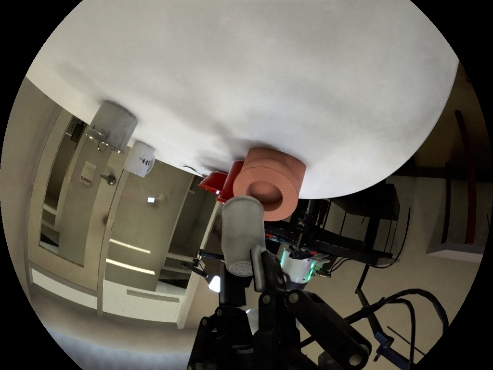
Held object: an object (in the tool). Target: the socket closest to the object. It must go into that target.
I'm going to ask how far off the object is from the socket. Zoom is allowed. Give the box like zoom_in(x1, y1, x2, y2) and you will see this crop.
zoom_in(150, 150, 320, 320)
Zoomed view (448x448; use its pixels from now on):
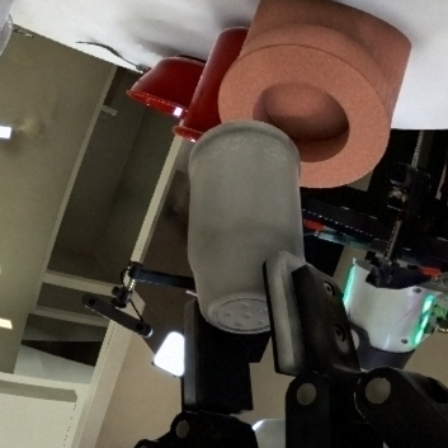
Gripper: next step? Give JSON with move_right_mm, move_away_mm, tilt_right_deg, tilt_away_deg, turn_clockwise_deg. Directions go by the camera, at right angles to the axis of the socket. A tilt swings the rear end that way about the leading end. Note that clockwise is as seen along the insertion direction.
{"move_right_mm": 14.1, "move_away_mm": 3.4, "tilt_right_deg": -18, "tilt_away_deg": 12, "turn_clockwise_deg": 0}
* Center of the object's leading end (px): [244, 164]
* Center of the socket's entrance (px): [299, 124]
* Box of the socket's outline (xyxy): [252, 81, 349, 162]
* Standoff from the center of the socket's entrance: 43 mm
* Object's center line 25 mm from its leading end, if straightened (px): [221, 207]
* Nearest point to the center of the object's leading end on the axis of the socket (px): [272, 184]
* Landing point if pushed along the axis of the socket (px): [276, 106]
